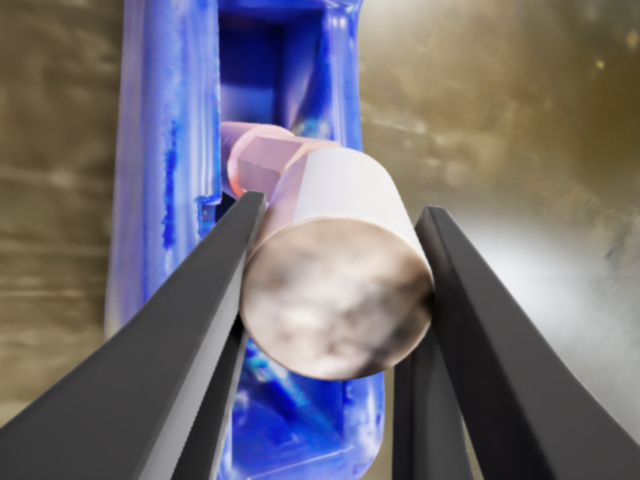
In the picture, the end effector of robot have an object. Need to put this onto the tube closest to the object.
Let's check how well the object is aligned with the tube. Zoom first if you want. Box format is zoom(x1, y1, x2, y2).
zoom(190, 40, 540, 390)
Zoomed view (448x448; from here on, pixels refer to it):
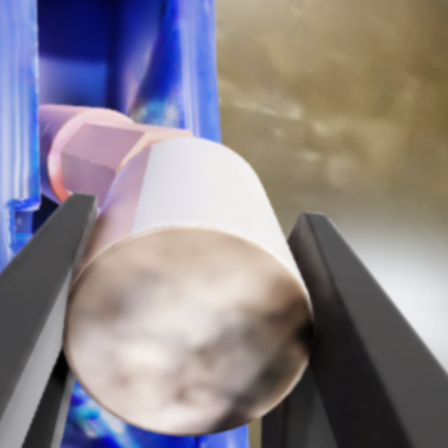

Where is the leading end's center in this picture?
(185, 216)

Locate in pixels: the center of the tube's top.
(168, 188)

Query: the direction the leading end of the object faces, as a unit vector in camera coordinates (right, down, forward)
[0.03, -0.42, 0.90]

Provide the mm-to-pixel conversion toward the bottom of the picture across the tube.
5.8

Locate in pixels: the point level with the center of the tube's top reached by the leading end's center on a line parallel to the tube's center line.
(163, 207)

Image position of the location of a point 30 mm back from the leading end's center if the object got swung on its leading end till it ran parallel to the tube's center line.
(313, 268)

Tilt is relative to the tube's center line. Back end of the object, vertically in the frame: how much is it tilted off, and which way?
18.4°, down

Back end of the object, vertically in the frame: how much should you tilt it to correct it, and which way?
18.4°, up

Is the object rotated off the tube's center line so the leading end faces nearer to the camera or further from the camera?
Further

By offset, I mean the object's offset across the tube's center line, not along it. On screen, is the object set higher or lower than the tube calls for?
lower

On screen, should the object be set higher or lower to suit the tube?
higher
